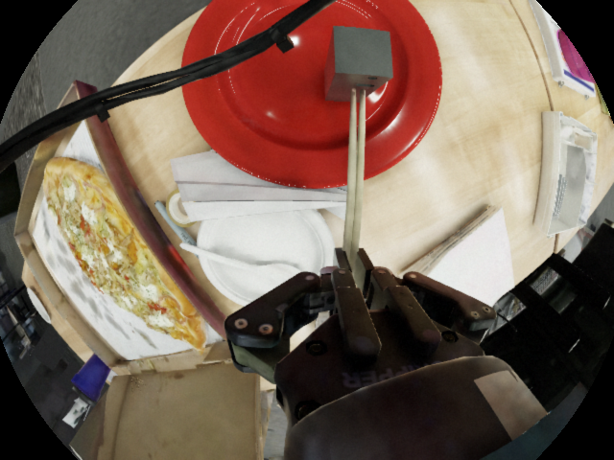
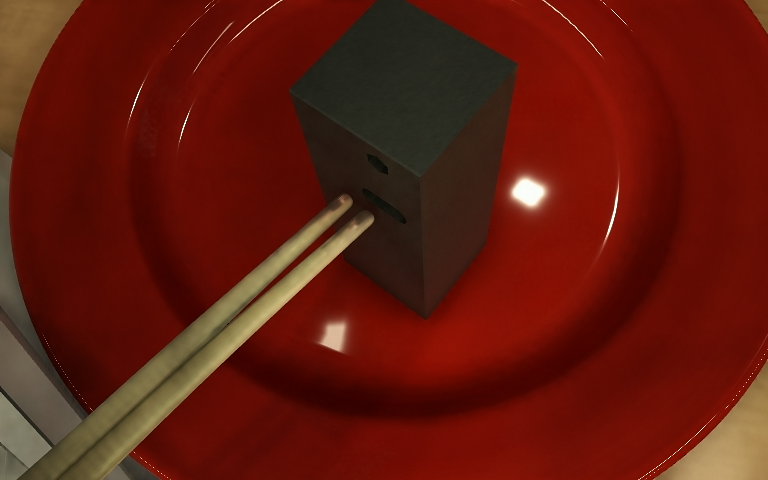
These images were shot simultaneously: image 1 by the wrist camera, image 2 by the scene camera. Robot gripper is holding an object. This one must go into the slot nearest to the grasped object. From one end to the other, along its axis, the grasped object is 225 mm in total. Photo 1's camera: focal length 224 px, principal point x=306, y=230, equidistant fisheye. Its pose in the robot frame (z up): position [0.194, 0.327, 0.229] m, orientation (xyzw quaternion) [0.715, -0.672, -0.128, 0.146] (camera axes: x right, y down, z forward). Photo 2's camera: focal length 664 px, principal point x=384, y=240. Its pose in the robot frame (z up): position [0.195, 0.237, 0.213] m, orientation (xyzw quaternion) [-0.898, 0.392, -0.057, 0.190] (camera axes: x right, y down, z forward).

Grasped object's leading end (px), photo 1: x=357, y=89
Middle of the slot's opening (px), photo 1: x=365, y=85
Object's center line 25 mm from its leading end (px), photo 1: x=357, y=122
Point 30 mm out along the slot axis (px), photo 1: x=365, y=126
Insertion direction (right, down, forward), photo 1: [-0.02, -0.92, -0.38]
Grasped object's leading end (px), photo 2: x=359, y=205
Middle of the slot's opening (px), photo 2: x=384, y=206
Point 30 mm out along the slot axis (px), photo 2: x=299, y=303
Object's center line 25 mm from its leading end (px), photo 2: x=282, y=275
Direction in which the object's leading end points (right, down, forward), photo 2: [0.67, -0.64, 0.39]
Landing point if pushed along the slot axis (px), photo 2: x=367, y=196
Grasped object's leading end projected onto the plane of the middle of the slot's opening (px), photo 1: x=357, y=85
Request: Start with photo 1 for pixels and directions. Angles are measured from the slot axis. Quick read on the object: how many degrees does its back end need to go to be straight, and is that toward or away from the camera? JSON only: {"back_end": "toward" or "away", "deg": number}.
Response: {"back_end": "away", "deg": 9}
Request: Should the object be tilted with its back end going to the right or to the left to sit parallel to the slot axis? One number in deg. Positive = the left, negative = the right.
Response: -1
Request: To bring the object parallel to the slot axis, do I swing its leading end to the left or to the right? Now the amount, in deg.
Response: 1° left
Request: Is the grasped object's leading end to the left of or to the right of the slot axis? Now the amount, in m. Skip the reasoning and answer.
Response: 0.0052 m left
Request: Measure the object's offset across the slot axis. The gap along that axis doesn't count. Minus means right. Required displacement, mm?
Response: -5.2 mm
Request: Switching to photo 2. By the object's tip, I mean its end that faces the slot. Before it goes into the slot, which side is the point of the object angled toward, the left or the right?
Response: It's angled toward the right.
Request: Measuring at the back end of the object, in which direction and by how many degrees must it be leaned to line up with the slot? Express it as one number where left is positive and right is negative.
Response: -6°
